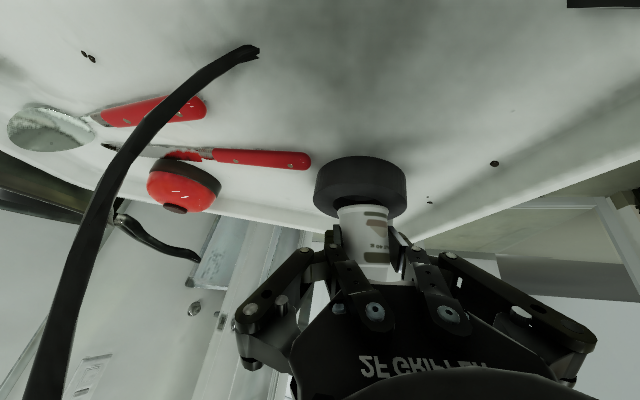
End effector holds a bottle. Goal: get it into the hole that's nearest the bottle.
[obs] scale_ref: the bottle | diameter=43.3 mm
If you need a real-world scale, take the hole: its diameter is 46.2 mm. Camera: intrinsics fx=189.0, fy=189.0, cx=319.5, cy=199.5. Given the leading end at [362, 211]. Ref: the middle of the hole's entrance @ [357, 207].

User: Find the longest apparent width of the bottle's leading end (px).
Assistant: 51 px
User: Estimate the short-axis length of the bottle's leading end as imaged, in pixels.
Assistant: 12 px
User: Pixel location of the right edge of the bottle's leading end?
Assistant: [388, 210]
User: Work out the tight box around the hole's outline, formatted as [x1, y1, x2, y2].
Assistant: [332, 195, 383, 216]
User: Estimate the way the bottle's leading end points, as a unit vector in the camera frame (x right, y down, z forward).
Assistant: [0.03, -0.95, 0.30]
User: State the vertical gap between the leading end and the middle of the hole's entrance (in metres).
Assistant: 0.0063 m
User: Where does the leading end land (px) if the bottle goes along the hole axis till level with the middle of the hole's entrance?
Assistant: [362, 204]
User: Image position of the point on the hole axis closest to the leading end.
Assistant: [356, 213]
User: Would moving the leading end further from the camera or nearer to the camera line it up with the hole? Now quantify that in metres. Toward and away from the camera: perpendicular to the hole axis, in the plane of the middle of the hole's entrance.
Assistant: Unclear from this view: somewhere between 0.0000 m and 0.0100 m further. I'd look again from closer, or from another side.
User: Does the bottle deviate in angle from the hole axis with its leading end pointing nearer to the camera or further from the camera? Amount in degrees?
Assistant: nearer, 9°
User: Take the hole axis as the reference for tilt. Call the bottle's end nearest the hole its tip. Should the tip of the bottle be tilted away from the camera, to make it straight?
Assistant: Yes
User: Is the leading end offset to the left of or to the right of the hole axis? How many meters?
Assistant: right, 0.0045 m
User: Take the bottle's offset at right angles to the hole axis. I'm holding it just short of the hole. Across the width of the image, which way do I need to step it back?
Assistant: To the left.
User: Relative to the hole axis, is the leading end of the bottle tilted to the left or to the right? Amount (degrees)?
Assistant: left, 6°
